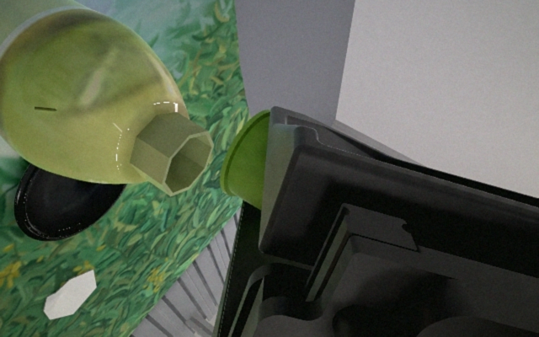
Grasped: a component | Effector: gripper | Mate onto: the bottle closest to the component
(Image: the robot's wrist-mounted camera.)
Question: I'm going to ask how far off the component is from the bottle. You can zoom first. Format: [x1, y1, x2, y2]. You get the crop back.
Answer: [90, 10, 340, 260]
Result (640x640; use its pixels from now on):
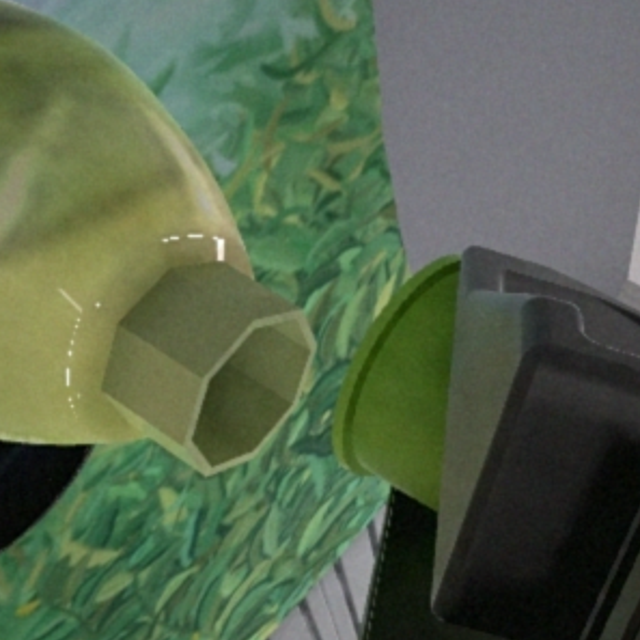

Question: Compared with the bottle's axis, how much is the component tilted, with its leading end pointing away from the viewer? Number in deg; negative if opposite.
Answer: 1

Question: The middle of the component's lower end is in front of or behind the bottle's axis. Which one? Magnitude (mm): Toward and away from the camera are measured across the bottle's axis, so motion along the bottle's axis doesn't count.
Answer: 0.7 mm behind

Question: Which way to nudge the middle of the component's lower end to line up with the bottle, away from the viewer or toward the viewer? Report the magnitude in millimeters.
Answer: 0.7 mm toward

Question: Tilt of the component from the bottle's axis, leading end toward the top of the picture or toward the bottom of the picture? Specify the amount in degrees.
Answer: 1 degree down

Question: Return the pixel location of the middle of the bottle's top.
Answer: [254, 393]

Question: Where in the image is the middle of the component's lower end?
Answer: [410, 365]

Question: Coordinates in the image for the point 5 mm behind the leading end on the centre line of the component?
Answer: [440, 382]

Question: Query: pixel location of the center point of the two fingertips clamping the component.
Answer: [476, 368]

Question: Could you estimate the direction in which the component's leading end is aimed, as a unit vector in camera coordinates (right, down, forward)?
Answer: [-0.81, -0.47, 0.34]

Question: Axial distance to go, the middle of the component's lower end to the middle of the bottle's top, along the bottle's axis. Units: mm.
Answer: 17.3 mm

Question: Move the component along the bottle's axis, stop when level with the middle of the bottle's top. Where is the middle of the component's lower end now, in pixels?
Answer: [312, 306]
